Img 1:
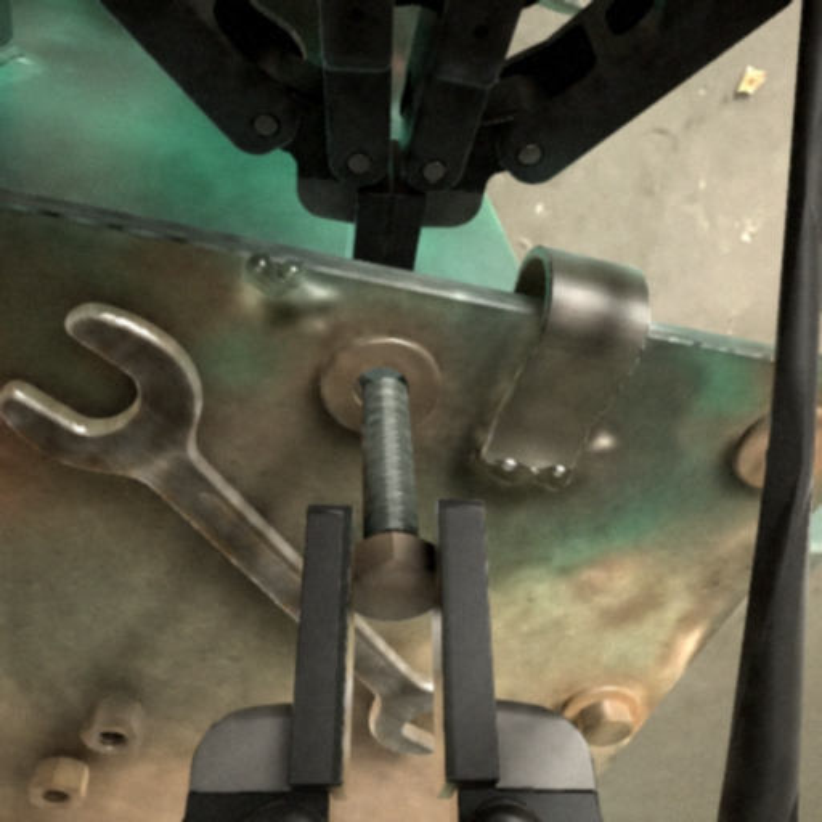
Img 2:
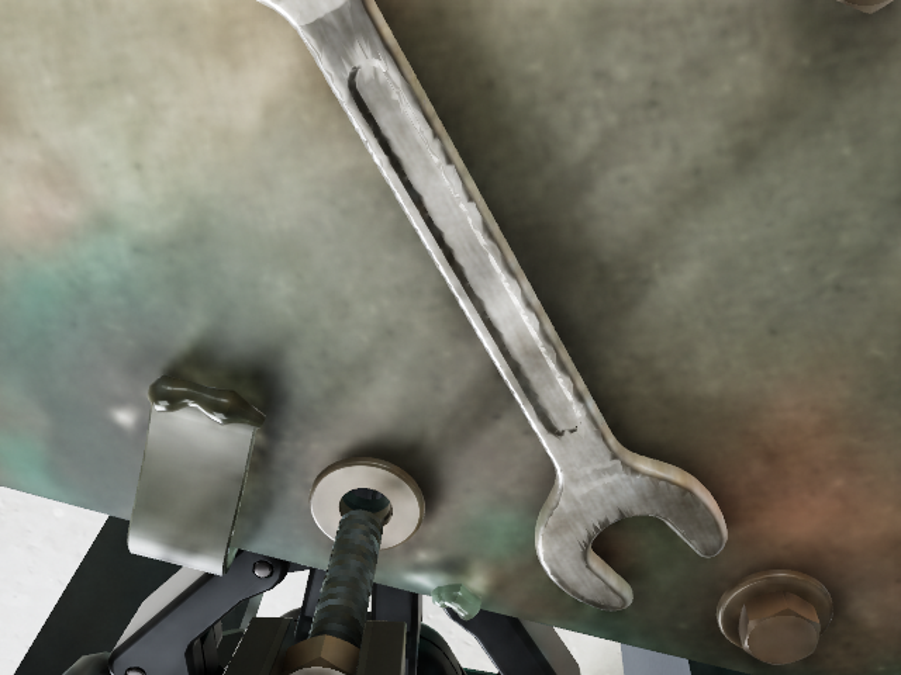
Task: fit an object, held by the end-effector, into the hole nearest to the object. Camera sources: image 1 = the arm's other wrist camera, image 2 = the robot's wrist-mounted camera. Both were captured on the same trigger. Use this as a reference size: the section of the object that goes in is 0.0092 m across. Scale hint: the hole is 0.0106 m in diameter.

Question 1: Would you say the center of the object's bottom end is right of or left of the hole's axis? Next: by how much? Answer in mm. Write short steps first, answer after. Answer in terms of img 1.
Leading end at (384, 392), hole at (381, 390)
Gap along the axis ≈ 3.3 mm
Pushed straight in, it lands at (383, 382)
Its miss has a component of 3.0 px right
Scale that way ≈ 5.05 px/mm
Offset = 3.0 / 5.05 = 0.6 mm
Final answer: right, 0.6 mm

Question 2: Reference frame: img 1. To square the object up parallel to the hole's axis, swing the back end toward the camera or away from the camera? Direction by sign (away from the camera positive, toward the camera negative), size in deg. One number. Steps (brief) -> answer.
If it were straight, the object would be seen about 36° from end-on
It's seen about 41° from end-on
Its back end leans 41 - 36 = 5° away from the camera, so its leading end points toward the camera
Final answer: -5

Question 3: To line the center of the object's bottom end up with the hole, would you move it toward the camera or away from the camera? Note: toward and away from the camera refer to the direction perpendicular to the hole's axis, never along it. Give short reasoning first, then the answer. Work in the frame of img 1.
Img 1: leading end at (384, 392), hole at (381, 390)
Img 2: leading end at (361, 526), hole at (365, 509)
Let g be the gap along the axis, d the offset away from img 1's camera, and s the offset to the right in img 1
s ≈ 0.6 mm
In img 1 it looks 0.5 mm out along the axis: 0.59 g + 0.81 d = 0.5
In img 2 it looks 3.5 mm out along the axis: 0.65 g - 0.73 d + 0.2 s = 3.5
Solving: g = 3.2 mm, d = -1.7 mm
Final answer: away

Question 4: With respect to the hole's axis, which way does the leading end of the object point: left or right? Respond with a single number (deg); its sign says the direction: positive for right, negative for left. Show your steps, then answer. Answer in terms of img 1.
Leading end at (384, 392)
30 mm back along its center line: (389, 512)
If it were straight, that would be at (393, 500)
The difference has a component of 4.6 px left
At about 6.06 px/mm, that's 4.6 / 6.06 = 0.8 mm
Its back end leans asin(0.8 / 30) = 2° that way, so its leading end points right
Final answer: 2
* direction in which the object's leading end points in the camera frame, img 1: [-0.05, -0.68, 0.73]
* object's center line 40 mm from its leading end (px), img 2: (327, 670)
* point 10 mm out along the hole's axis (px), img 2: (358, 542)
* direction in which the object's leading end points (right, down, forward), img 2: [0.05, -0.40, 0.91]
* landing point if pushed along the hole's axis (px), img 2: (363, 515)
